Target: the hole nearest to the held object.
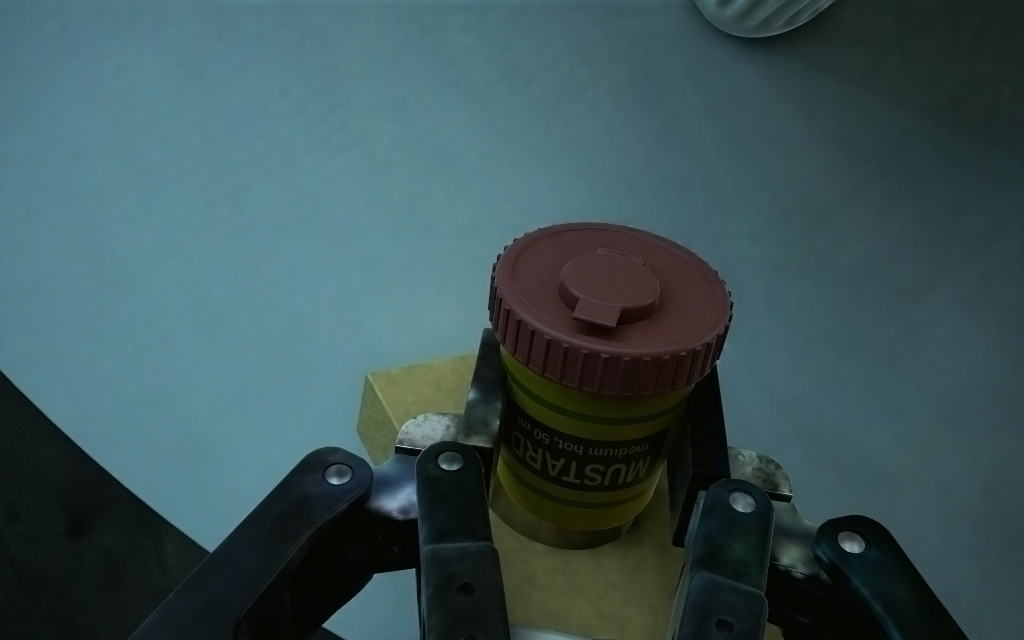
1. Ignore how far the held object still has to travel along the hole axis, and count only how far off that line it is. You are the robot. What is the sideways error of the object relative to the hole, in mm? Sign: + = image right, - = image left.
+3 mm
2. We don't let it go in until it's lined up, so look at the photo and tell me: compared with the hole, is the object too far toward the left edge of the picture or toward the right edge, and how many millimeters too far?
Toward the right edge, 3 mm
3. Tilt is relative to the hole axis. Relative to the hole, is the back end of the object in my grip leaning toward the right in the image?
No
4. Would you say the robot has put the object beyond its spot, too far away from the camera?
No
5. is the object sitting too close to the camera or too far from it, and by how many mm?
too close to the camera, 2 mm
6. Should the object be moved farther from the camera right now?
Yes
